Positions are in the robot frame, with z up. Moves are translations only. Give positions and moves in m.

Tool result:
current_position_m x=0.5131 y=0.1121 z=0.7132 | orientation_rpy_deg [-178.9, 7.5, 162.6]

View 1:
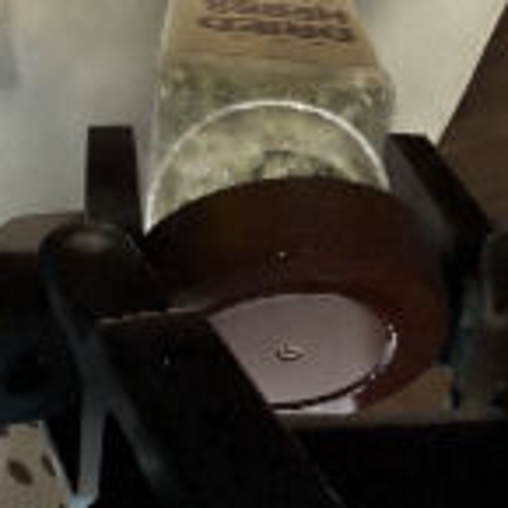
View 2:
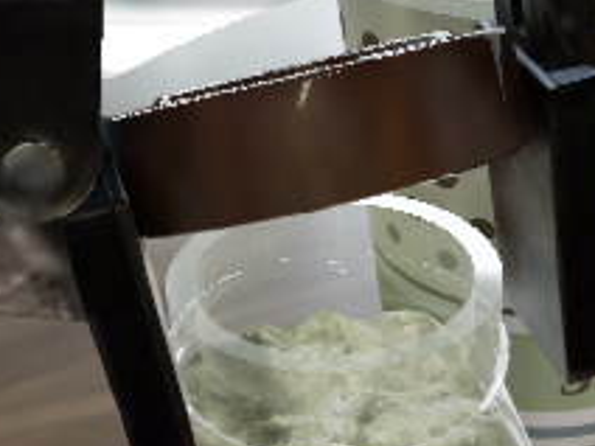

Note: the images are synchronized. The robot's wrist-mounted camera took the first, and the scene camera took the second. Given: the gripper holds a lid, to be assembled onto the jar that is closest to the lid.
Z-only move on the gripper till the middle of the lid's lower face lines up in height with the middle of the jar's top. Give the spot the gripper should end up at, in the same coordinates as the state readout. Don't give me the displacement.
x=0.5131 y=0.1121 z=0.7012
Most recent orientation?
[-178.9, 7.5, 162.6]
